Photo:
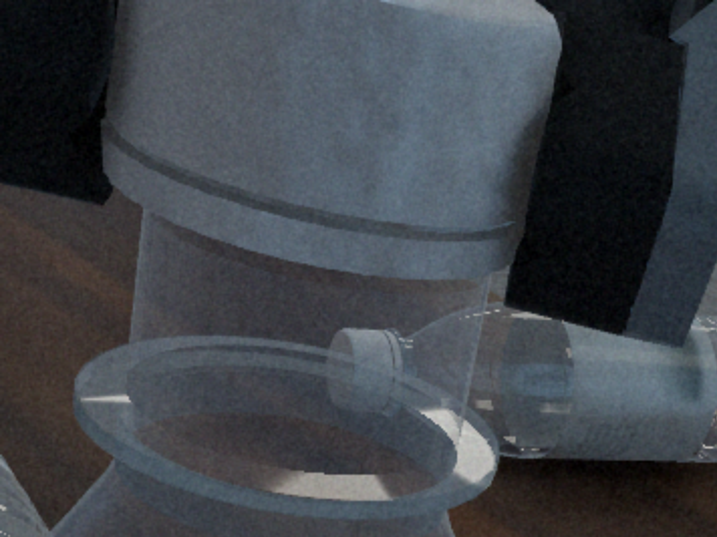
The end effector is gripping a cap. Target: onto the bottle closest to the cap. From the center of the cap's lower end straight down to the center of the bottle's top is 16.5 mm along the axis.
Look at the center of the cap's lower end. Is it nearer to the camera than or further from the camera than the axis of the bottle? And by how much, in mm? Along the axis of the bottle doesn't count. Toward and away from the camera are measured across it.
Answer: Further, 0.4 mm

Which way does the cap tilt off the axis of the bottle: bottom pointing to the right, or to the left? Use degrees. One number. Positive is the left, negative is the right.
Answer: 0

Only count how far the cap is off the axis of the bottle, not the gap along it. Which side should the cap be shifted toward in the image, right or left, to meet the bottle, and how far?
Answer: Right, 0.7 mm
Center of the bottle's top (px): (298, 405)
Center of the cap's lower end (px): (319, 205)
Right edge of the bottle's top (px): (500, 440)
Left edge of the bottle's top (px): (79, 367)
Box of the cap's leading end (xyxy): [100, 138, 519, 280]
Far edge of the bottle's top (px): (308, 339)
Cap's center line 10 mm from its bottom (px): (340, 75)
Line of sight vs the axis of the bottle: 68°
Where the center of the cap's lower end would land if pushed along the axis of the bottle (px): (289, 402)
